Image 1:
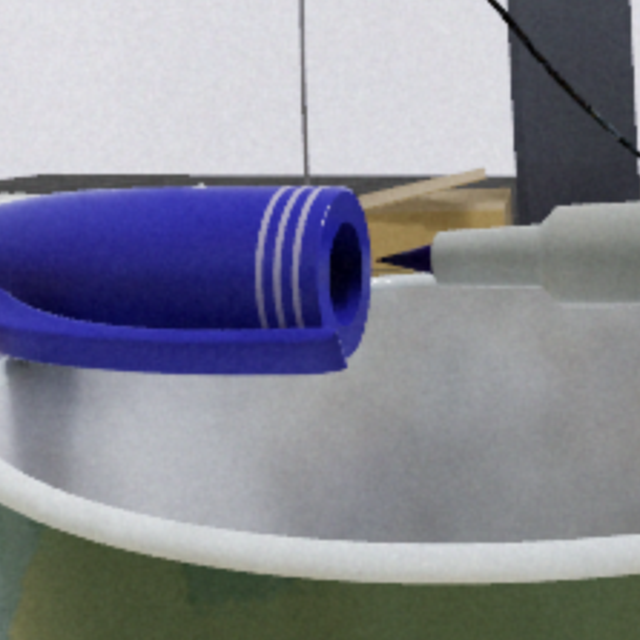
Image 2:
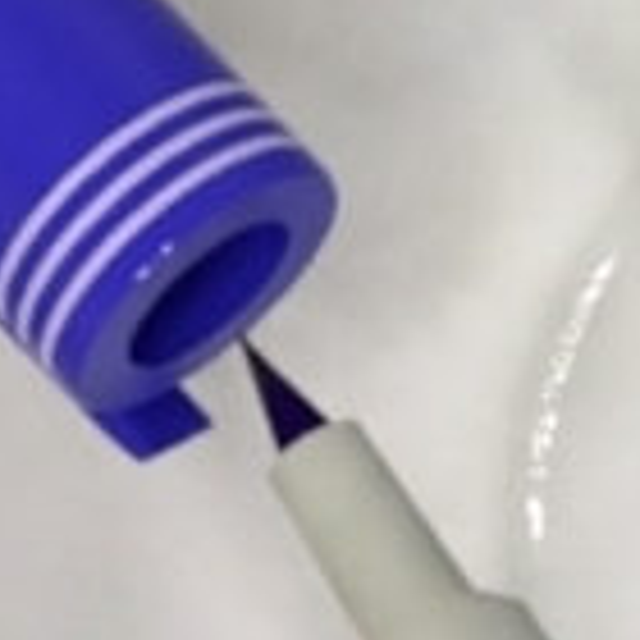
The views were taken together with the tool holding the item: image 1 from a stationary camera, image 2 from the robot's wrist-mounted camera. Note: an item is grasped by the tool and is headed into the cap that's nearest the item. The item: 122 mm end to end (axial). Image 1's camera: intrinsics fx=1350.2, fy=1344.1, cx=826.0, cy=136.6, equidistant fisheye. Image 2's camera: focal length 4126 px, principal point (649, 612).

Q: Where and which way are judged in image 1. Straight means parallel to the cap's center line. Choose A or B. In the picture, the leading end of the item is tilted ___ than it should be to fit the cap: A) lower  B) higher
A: A
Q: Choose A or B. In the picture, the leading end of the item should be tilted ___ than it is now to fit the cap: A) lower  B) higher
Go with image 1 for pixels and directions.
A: B
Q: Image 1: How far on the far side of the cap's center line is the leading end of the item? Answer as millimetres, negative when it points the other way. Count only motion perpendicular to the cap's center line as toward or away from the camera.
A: 0.1
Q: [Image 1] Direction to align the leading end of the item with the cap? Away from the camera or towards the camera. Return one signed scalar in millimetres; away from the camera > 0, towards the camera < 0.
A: -0.1
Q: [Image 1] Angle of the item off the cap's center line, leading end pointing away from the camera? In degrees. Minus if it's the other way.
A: 8
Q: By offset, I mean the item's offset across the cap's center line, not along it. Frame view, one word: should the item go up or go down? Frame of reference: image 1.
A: down
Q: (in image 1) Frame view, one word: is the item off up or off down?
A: up
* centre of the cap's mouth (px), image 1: (346, 274)
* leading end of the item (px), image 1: (371, 260)
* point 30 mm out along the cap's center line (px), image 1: (629, 280)
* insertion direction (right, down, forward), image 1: [-1.00, -0.01, -0.03]
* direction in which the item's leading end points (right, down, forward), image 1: [-0.99, 0.05, 0.11]
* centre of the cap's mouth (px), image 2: (209, 294)
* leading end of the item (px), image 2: (234, 328)
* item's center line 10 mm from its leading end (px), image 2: (333, 482)
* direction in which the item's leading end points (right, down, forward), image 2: [-0.54, -0.81, 0.22]
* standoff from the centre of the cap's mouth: 2.8 mm
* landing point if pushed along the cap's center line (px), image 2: (200, 289)
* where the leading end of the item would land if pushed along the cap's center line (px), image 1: (346, 259)
